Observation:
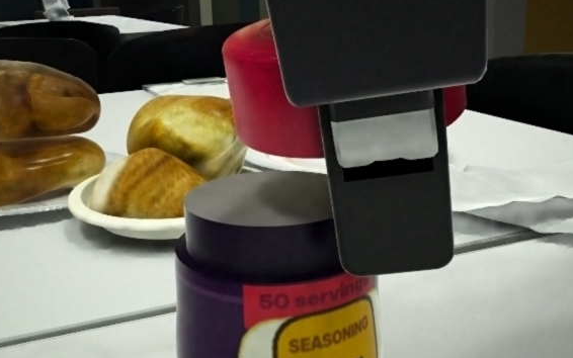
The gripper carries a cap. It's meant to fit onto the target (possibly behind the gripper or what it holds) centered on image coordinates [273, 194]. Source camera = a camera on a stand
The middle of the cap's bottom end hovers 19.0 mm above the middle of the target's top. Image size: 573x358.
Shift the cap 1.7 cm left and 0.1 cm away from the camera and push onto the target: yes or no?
No. Tilt the cap's rear end 7.0° right and 7.4° away from the camera, pivoting on its lower end. Then make that move, and slide it straight on.
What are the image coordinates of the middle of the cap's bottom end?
(348, 113)
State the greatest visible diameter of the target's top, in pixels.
180 px
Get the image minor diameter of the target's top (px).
55 px
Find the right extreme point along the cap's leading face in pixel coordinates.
(464, 97)
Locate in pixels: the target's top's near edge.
(268, 226)
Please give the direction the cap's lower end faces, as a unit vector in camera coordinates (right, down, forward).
[0.17, 0.91, 0.37]
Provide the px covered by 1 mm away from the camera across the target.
1.3
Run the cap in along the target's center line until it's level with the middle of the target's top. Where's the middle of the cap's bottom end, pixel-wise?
(348, 195)
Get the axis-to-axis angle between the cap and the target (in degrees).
10.2°
